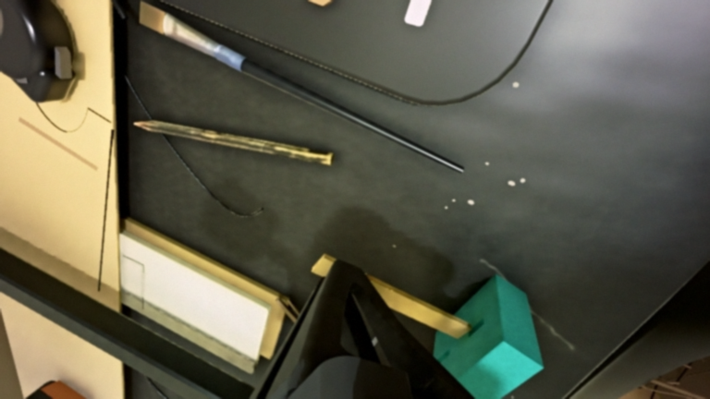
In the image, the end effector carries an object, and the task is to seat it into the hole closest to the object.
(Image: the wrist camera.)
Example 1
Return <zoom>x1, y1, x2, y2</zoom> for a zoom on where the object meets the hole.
<zoom>390, 270, 510, 390</zoom>
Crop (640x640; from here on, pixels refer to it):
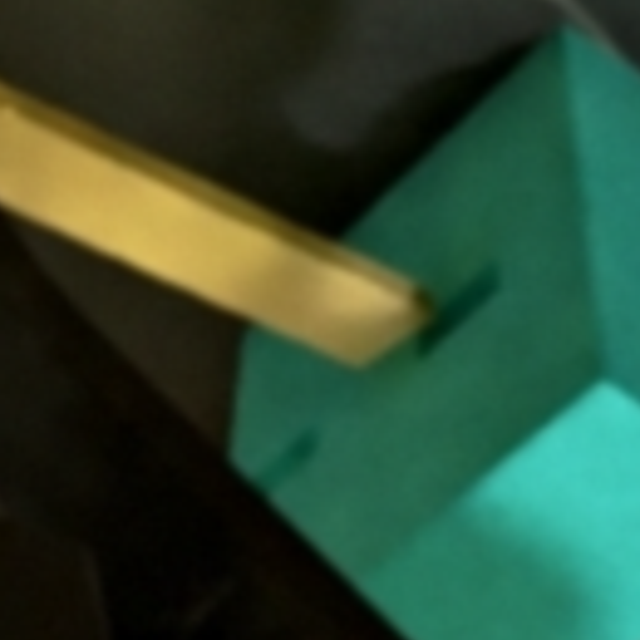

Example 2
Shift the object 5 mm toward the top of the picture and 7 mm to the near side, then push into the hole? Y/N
No. Tilt the object's rear end 7 degrees toward the top of the picture and 16 degrees to the far side, pivoting on its leading end. Turn it 2 degrees counterclockwise, as seen from its rear end. Then make that move, and guide it straight in.
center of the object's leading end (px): (397, 330)
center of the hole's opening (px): (457, 309)
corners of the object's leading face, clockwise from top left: (358, 344), (430, 290), (437, 316), (364, 370)
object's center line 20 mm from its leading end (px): (235, 253)
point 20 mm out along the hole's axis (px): (280, 191)
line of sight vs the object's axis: 52 degrees
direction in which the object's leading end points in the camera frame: [0.85, 0.46, 0.24]

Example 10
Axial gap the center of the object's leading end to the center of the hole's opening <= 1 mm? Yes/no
yes
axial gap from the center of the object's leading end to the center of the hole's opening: 1 mm
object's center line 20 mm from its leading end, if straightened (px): (225, 216)
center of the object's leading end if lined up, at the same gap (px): (449, 304)
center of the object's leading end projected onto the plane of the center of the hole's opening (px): (405, 336)
